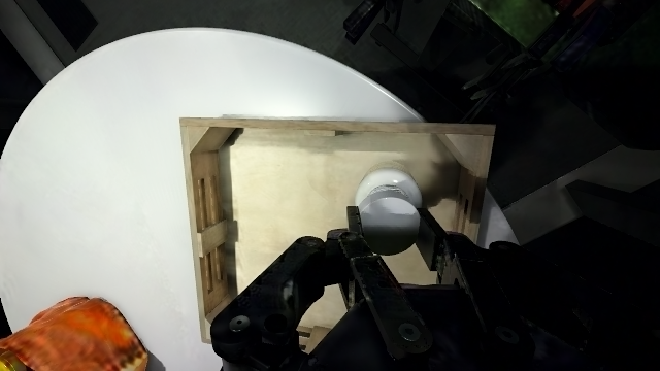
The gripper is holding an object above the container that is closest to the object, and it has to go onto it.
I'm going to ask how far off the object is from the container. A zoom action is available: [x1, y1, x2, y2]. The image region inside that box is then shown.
[330, 140, 460, 270]
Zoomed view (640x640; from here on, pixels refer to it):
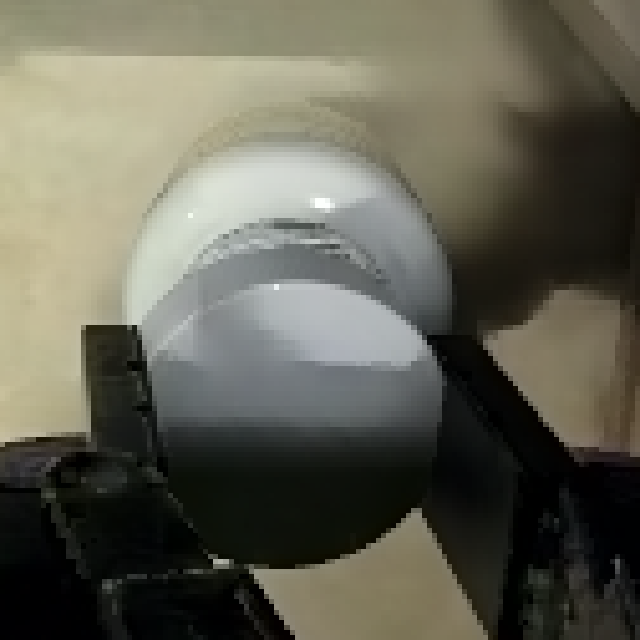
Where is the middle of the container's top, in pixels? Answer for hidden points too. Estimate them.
[282, 351]
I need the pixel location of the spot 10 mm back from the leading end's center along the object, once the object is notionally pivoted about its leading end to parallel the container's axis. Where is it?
[271, 418]
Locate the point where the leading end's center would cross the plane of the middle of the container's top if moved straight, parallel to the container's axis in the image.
[274, 323]
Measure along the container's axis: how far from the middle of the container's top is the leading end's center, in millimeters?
Hard to tell at this size: about 20 to 41 mm. A closer look would settle it.
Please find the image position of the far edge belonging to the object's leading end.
[267, 524]
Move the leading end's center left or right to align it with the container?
right
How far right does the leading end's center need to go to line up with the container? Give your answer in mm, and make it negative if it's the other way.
+1.3
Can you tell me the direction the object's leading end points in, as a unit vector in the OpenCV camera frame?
[0.02, -0.32, 0.95]
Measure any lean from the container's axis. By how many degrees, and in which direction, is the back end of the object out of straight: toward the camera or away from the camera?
7°, away from the camera
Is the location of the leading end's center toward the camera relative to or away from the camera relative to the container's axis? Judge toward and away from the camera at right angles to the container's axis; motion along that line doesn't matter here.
toward
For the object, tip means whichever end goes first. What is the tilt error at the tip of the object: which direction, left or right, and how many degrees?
Left, 11°
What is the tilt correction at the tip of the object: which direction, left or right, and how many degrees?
Right, 11°
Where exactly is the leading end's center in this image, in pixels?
[272, 391]
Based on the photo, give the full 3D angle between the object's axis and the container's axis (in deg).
13°
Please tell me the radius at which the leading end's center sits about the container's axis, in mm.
4.7 mm
